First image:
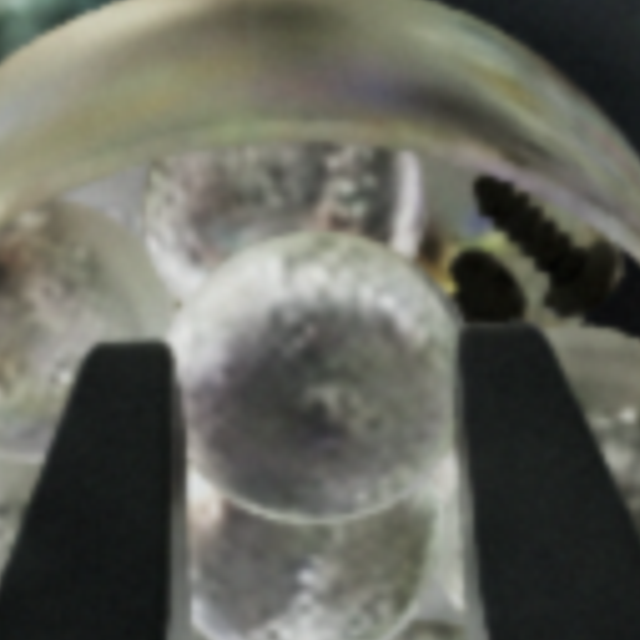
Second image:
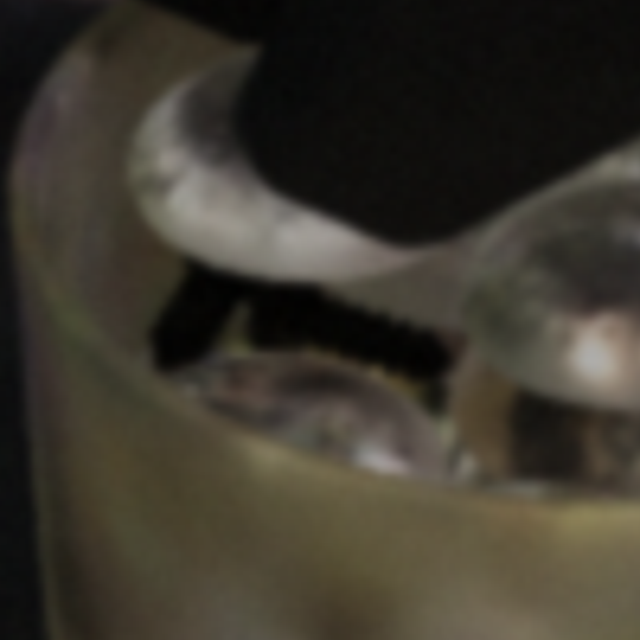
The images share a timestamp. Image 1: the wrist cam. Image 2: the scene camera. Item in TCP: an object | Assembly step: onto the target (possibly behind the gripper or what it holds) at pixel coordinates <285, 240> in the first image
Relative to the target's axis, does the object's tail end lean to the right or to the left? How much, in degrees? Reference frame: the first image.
0 degrees
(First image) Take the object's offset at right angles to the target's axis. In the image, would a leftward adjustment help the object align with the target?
Yes
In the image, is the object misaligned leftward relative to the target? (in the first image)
No
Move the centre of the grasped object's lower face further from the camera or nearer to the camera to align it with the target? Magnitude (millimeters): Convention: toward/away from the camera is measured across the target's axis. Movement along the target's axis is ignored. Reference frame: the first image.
Nearer, 1.9 mm
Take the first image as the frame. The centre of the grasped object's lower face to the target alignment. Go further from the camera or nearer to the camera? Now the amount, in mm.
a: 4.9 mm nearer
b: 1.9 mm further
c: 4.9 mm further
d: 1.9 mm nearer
d
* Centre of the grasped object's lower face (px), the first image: [316, 369]
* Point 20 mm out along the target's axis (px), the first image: [300, 437]
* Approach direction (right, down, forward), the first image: [-0.05, -0.29, 0.95]
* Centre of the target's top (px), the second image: [277, 410]
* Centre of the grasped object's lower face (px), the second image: [308, 186]
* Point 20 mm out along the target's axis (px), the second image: [282, 23]
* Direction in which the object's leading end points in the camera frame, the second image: [0.00, 0.84, 0.54]
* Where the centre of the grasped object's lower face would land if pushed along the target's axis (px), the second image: [305, 389]
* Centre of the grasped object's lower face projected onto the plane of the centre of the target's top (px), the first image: [307, 269]
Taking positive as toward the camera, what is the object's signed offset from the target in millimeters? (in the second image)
-1.8 mm
